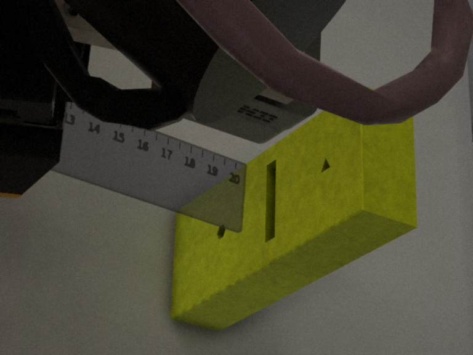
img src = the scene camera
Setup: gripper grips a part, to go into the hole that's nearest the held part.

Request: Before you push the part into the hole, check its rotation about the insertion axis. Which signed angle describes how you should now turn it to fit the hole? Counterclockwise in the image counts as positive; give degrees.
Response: +3°
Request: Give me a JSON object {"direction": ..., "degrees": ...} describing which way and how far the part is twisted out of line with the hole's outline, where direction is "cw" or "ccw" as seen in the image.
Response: {"direction": "cw", "degrees": 3}
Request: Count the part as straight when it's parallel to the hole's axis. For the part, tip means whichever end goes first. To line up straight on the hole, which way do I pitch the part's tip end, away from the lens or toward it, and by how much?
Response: Toward the lens, 3°
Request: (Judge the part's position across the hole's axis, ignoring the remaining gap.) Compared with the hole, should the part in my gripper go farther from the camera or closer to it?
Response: It should go closer to the camera.
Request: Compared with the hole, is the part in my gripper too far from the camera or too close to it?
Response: It's too far from the camera.
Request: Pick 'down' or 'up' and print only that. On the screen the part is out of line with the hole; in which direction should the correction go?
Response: up
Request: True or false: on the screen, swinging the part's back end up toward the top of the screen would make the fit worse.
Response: True
